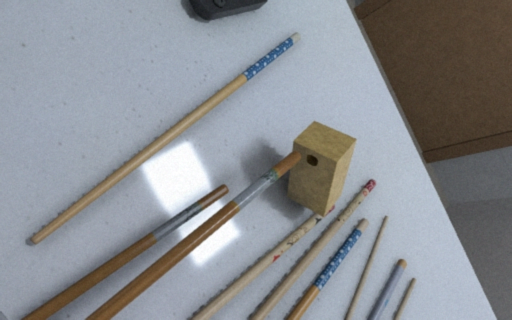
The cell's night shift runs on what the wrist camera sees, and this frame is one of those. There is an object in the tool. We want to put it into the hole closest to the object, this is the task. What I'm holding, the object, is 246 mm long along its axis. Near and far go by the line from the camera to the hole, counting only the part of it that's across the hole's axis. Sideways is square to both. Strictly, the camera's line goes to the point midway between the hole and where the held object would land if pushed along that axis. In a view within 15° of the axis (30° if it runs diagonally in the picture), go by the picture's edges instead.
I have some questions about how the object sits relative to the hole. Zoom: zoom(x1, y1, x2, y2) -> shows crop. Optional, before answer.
zoom(250, 90, 350, 190)
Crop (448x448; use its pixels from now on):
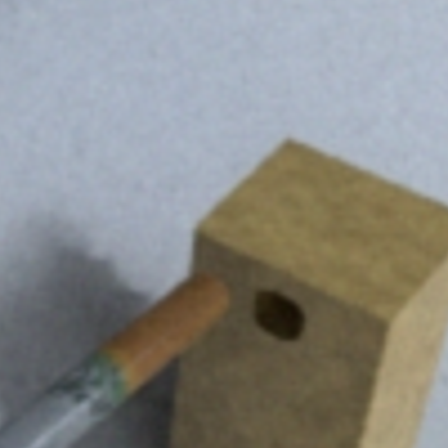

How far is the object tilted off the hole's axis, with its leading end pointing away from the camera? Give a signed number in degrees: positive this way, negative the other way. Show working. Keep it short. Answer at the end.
Leading end at x=211, y=291
30 mm back along its center line: x=73, y=405
If it were straight, that would be at x=85, y=418
The difference has a component of 0.5 px towards the camera
At about 4.43 px/mm, that's 0.5 / 4.43 = 0.1 mm
Its back end leans asin(0.1 / 30) = 0° that way
=> 0

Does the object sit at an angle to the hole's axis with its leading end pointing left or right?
right

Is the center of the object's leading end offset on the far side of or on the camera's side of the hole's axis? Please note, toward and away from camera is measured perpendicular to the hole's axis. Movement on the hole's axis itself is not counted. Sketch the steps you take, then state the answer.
Leading end at x=211, y=291, hole at x=278, y=315
Gap along the axis ≈ 6.7 mm
Pushed straight in, it lands at x=236, y=265
Its miss has a component of 7.6 px towards the camera
Scale that way ≈ 4.77 px/mm
Offset = 7.6 / 4.77 = 1.6 mm
=> camera's side

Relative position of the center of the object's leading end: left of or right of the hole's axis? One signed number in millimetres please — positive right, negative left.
-9.1

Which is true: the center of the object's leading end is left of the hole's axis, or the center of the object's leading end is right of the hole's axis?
left

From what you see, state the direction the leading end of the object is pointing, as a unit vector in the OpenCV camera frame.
[0.66, -0.49, 0.57]

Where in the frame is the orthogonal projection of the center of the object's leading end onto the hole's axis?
x=254, y=342
